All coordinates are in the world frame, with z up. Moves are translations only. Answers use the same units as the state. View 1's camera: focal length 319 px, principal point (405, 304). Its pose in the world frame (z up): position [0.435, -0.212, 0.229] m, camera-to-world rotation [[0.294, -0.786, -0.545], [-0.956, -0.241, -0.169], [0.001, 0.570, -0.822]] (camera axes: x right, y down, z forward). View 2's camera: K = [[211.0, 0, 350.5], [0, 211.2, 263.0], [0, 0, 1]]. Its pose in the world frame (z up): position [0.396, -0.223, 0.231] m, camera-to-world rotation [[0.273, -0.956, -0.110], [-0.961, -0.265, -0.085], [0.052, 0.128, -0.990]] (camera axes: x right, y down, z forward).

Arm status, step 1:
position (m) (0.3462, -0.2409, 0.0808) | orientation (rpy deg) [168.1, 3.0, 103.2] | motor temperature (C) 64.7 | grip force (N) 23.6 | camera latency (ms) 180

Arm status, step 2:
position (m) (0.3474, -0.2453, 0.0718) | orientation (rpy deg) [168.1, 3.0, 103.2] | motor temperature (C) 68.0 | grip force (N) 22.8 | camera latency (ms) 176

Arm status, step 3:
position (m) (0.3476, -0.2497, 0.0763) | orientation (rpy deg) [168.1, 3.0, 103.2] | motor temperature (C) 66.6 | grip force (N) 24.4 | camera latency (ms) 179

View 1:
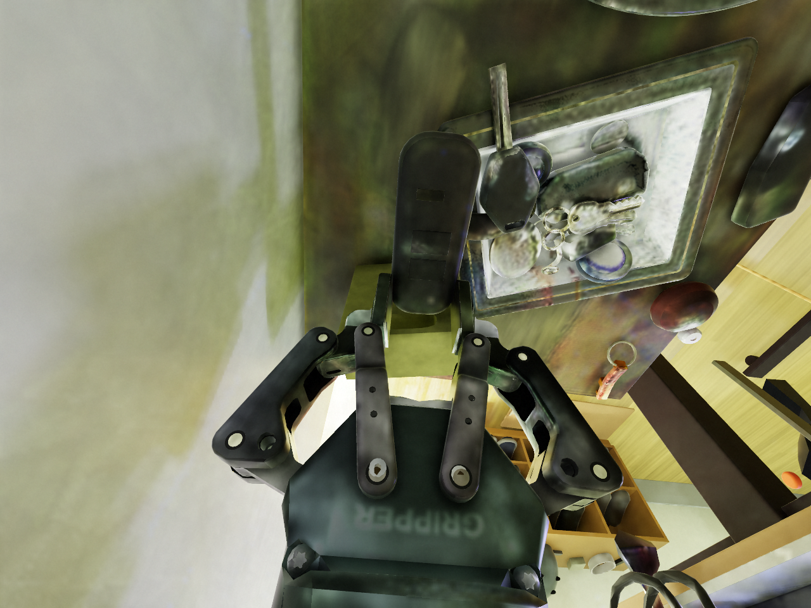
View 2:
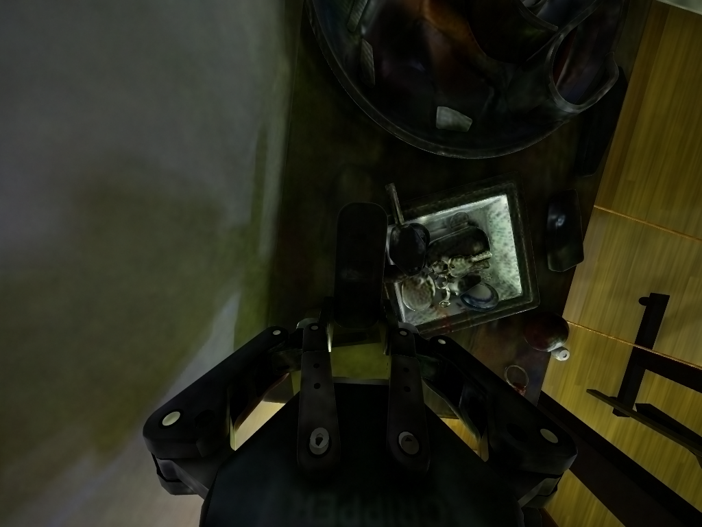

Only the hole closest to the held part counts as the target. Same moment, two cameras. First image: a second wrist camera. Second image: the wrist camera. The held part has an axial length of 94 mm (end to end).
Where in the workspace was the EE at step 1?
(0.3462, -0.2409, 0.0808)
